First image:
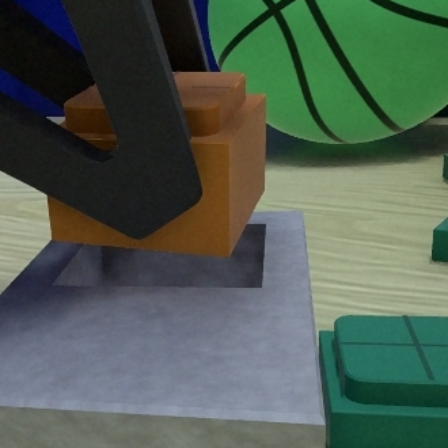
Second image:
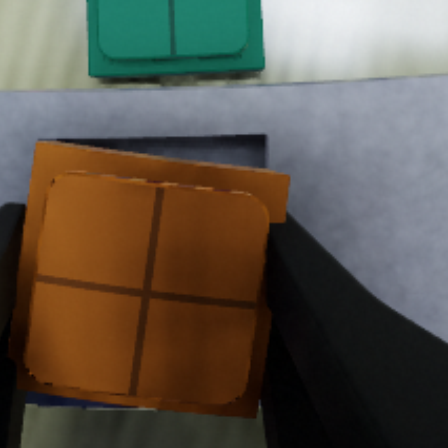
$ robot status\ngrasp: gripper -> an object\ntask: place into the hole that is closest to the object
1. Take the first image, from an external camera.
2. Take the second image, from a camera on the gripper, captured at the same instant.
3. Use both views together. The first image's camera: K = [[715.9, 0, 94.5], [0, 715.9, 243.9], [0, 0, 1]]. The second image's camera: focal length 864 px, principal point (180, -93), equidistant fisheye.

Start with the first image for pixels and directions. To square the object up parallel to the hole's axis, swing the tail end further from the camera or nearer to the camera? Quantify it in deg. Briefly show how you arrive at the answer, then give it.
If it were straight, the object would be seen about 74° from end-on
It's seen about 68° from end-on
Its tail end leans 74 - 68 = 6° nearer to the camera, so its leading end points further from the camera
Answer: 6 deg further
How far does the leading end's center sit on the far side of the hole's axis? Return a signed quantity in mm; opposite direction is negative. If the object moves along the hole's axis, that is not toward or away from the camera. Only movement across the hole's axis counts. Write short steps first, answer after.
Leading end at (163, 213), hole at (168, 251)
Gap along the axis ≈ 7.4 mm
Pushed straight in, it lands at (165, 251)
Its miss has a component of 0.8 px further from the camera
Scale that way ≈ 1.71 px/mm
Offset = 0.8 / 1.71 = 0.5 mm
Answer: 0.5
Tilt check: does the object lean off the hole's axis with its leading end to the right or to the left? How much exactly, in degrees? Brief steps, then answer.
Leading end at (163, 213)
10 mm back along its center line: (161, 163)
If it were straight, that would be at (161, 161)
The difference has a component of 0.4 px to the right
At about 5.49 px/mm, that's 0.4 / 5.49 = 0.1 mm
Its tail end leans asin(0.1 / 10) = 1° that way, so its leading end points to the left
Answer: 1 deg left
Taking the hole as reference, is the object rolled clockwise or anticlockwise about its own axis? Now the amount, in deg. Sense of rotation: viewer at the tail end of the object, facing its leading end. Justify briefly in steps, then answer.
Across its leading end, its midline runs from (86, 208) to (249, 220)
Matched to the hole, that would run from (81, 213) to (250, 215)
So it's rolled about 9° clockwise
Answer: 9 deg clockwise
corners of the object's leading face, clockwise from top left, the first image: (51, 240), (114, 181), (265, 189), (229, 257)
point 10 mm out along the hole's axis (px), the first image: (165, 201)
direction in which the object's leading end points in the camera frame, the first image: [0.08, 0.91, 0.41]
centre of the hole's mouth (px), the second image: (154, 252)
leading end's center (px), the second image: (146, 263)
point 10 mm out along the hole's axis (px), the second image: (147, 263)
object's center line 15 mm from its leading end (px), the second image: (146, 281)
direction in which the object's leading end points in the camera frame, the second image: [-0.04, 0.26, 0.96]
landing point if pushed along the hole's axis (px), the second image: (151, 255)
